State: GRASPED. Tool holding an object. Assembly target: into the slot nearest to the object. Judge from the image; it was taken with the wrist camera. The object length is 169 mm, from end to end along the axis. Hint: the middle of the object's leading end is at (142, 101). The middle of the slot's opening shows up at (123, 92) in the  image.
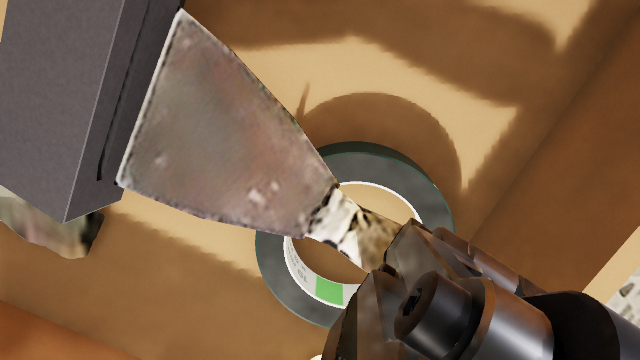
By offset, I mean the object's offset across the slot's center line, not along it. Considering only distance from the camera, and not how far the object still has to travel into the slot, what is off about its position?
It is too far from the camera

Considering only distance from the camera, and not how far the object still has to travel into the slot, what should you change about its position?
Move it closer to the camera

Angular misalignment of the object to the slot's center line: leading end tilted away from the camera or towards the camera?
Towards

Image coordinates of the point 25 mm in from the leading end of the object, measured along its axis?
(200, 135)

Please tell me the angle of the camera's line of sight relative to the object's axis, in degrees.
63

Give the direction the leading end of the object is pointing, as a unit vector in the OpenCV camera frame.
[-0.86, -0.51, 0.03]

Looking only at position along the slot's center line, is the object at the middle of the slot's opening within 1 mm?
No

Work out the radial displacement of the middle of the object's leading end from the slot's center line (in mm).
2
